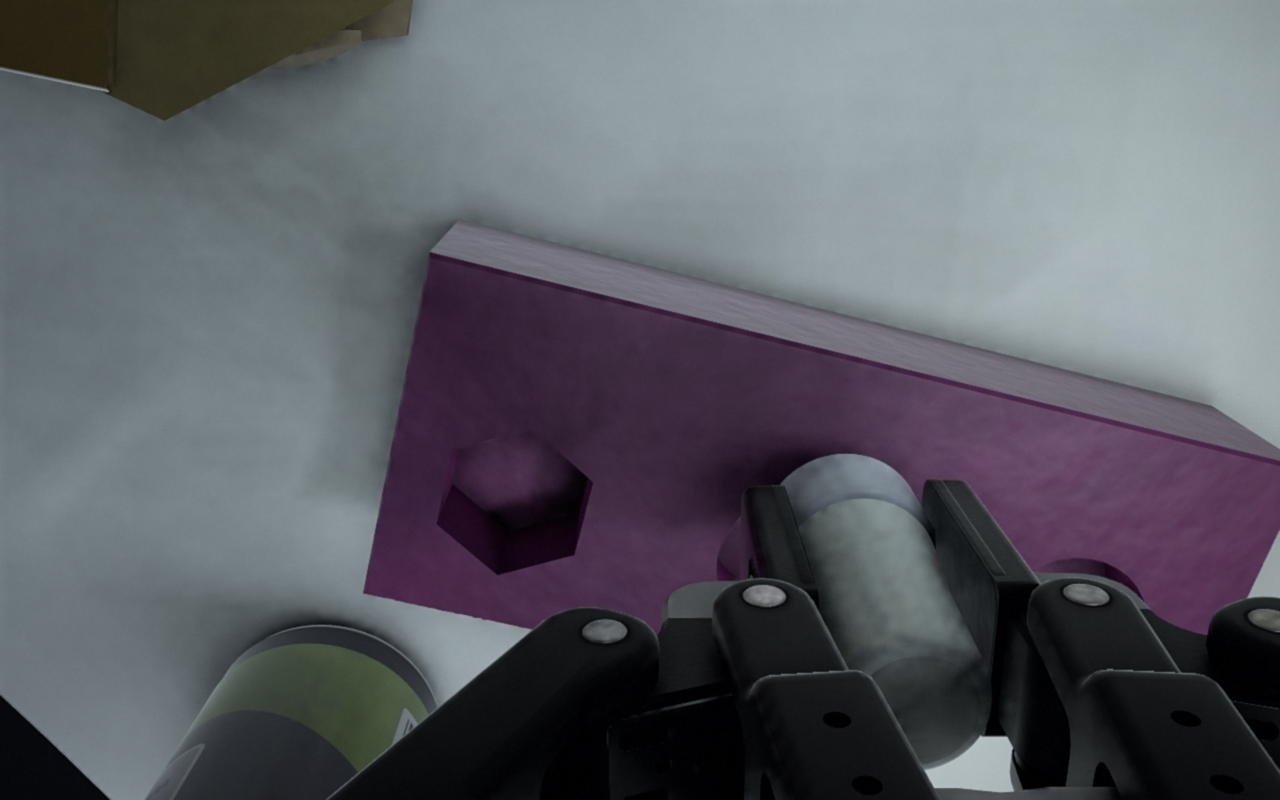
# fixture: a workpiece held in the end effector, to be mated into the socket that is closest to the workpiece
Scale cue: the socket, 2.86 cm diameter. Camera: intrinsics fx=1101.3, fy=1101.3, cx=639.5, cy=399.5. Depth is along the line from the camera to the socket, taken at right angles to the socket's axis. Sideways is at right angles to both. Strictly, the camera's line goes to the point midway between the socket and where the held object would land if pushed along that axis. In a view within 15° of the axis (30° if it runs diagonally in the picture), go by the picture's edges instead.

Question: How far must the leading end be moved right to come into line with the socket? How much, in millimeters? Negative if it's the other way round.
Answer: -9.4

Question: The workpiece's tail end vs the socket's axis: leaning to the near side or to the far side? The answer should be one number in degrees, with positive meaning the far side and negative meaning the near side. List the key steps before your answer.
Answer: Leading end at [840, 524]
50 mm back along its center line: [913, 705]
If it were straight, that would be at [917, 702]
The difference has a component of 1.5 px to the far side
At about 7.19 px/mm, that's 1.5 / 7.19 = 0.2 mm
Its tail end leans asin(0.2 / 50) = 0° that way
=> 0

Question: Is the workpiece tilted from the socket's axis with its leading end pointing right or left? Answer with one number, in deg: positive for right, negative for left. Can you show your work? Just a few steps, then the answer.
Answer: Leading end at [840, 524]
50 mm back along its center line: [913, 705]
If it were straight, that would be at [917, 702]
The difference has a component of 4.2 px left
At about 8.52 px/mm, that's 4.2 / 8.52 = 0.5 mm
Its tail end leans asin(0.5 / 50) = 1° that way, so its leading end points right
=> +1

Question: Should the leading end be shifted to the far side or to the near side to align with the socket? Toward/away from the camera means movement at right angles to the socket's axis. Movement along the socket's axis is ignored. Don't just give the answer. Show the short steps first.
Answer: Leading end at [840, 524], socket at [796, 567]
Gap along the axis ≈ 13.9 mm
Pushed straight in, it lands at [826, 490]
Its miss has a component of 63.3 px to the near side
Scale that way ≈ 5.16 px/mm
Offset = 63.3 / 5.16 = 12.3 mm
=> far side
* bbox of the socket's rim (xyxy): [716, 493, 877, 638]
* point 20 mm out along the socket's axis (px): [814, 624]
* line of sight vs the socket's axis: 28°
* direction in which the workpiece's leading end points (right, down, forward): [0.00, -0.32, 0.95]
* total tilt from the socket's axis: 1°
